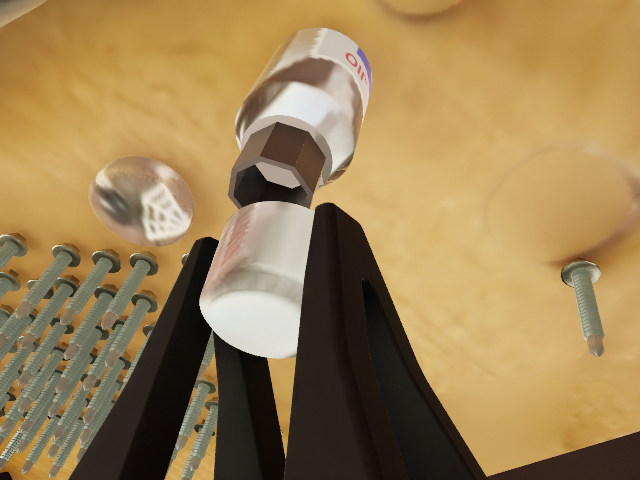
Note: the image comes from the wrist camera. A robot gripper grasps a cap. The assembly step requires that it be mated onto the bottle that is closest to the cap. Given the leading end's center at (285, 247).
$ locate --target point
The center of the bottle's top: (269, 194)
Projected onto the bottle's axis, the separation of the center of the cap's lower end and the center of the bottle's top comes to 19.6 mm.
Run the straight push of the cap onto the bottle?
Not yet. Swing the cap's tail end 3 degrees left and 5 degrees closer to the camera, pivoting on its leading end. Shift the cap 7.8 mm left and 4.5 mm farther from the camera. Then slide it straight on.
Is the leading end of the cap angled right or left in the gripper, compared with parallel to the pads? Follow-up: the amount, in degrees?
1 degree right
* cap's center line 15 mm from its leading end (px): (270, 303)
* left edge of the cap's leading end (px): (224, 226)
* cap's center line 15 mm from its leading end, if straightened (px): (267, 298)
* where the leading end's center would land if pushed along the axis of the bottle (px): (305, 193)
